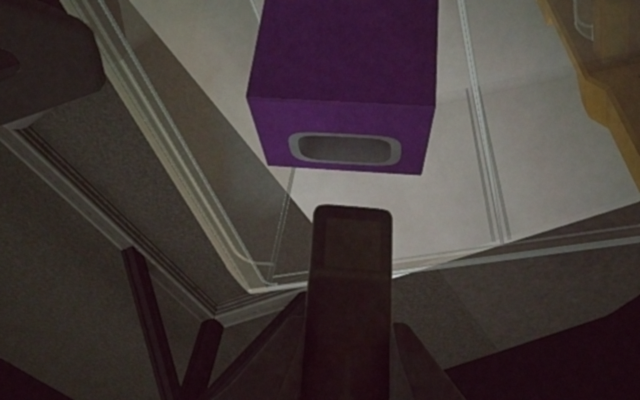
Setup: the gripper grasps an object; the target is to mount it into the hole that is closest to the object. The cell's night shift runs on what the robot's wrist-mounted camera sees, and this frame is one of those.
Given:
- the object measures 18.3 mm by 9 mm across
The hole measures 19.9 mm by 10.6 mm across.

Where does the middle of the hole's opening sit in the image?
(344, 149)
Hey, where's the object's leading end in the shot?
(352, 212)
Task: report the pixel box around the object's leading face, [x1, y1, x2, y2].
[313, 201, 392, 223]
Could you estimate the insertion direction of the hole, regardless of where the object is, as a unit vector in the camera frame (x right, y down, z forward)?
[0.11, -0.90, 0.41]
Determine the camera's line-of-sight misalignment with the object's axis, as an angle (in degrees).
63 deg
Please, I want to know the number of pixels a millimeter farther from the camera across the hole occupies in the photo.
2.3
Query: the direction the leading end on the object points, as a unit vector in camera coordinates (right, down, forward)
[0.07, -0.88, 0.47]
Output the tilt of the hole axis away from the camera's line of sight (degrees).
60 deg
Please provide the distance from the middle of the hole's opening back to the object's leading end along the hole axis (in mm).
7.9 mm
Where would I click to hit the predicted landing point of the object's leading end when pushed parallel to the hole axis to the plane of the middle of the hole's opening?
(355, 182)
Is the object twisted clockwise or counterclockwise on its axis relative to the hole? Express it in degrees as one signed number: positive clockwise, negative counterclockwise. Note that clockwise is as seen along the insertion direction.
+7
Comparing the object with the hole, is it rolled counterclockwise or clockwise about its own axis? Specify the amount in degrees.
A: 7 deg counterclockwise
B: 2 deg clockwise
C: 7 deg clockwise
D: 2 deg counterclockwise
C
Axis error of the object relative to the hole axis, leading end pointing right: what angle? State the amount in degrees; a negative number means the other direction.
-2
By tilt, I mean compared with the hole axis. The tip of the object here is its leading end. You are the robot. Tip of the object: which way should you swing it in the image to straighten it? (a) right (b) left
a
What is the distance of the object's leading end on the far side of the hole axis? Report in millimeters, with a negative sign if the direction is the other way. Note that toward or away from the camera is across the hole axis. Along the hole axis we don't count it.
+15.2
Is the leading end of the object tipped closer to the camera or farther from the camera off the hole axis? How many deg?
farther, 4 deg
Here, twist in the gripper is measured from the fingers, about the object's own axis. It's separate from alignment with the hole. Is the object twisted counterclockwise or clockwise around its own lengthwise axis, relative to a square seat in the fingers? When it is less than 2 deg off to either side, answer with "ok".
clockwise
